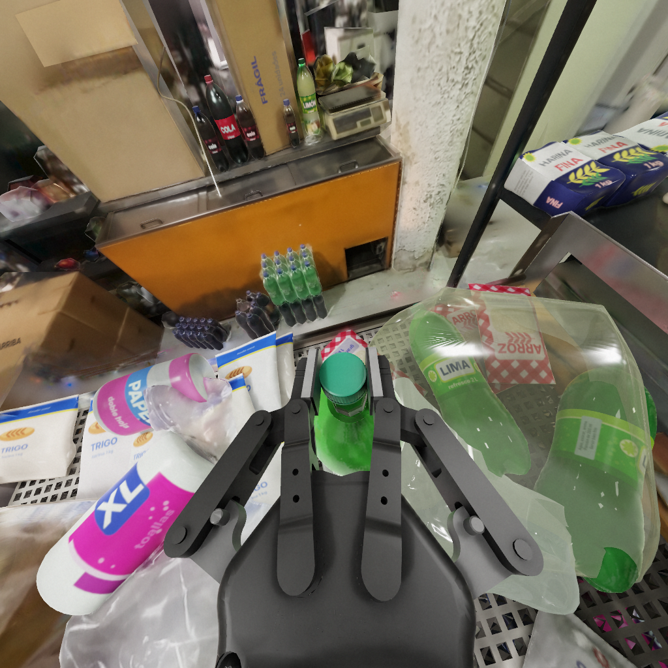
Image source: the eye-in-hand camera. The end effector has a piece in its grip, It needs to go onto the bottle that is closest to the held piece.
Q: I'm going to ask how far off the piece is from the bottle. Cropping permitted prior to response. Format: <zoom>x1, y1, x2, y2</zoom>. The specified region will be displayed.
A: <zoom>280, 330, 380, 430</zoom>
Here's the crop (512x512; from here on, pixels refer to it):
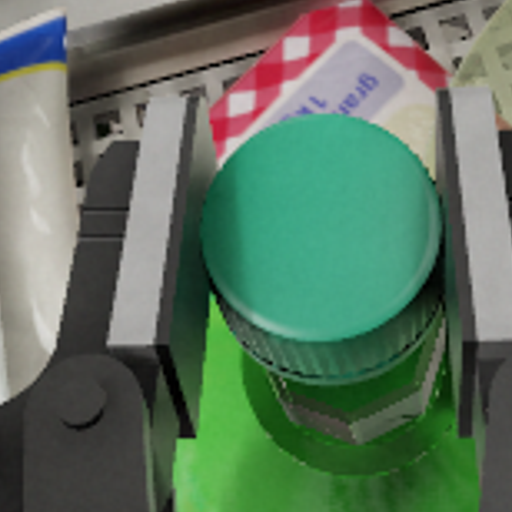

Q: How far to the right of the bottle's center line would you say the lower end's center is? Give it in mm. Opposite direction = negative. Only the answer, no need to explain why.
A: 0.0

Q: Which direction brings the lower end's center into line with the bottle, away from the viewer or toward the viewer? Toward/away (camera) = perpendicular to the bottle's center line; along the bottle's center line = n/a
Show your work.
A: Lower end at (330, 266), bottle at (345, 321)
Gap along the axis ≈ 2.3 mm
Pushed straight on, it lands at (331, 272)
Its miss has a component of 50.9 px away from the viewer
Scale that way ≈ 7.29 px/mm
Offset = 50.9 / 7.29 = 7.0 mm
So: toward
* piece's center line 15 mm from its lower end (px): (319, 223)
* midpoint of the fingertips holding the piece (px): (322, 172)
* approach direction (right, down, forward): [0.14, 0.52, 0.84]
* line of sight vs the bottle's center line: 18 degrees
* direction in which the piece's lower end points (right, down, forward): [0.12, 0.53, 0.84]
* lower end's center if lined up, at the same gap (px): (344, 316)
